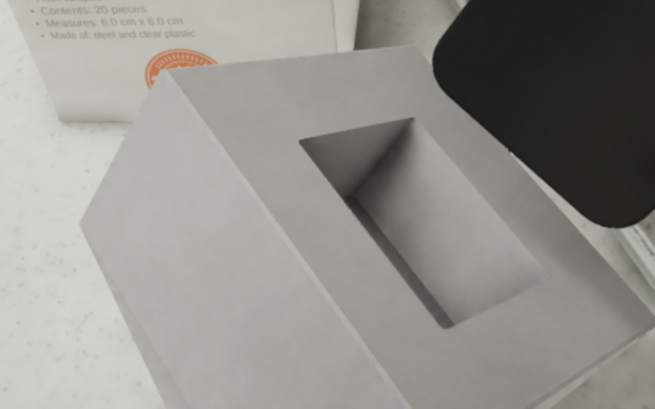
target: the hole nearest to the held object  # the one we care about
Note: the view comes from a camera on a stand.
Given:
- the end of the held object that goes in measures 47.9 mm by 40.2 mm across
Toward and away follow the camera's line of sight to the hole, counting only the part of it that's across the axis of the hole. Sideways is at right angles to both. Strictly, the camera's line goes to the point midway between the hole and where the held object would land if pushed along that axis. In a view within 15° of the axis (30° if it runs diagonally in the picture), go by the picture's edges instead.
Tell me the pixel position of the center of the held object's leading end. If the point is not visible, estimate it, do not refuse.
[546, 123]
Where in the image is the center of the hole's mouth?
[427, 210]
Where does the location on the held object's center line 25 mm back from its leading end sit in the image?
[633, 29]
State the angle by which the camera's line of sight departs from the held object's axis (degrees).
66°
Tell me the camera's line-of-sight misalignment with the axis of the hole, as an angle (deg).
57°
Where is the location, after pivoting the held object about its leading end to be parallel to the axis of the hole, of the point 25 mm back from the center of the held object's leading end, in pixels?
[634, 29]
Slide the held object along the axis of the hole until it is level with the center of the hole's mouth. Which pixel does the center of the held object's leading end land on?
[445, 231]
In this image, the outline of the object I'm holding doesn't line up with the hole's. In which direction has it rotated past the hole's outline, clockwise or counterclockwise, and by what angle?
Counterclockwise, 14°.
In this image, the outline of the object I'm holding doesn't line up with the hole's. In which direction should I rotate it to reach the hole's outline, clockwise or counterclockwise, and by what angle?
Clockwise, 14°.
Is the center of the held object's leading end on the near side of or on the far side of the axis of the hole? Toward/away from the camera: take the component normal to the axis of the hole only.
Near side
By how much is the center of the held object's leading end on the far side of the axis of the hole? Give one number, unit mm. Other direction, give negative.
-1.2
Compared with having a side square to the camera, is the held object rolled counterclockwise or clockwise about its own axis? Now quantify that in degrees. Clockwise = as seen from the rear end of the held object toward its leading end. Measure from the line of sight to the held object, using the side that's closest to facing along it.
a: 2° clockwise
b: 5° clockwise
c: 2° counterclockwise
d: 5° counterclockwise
a
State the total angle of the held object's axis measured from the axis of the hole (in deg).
0°
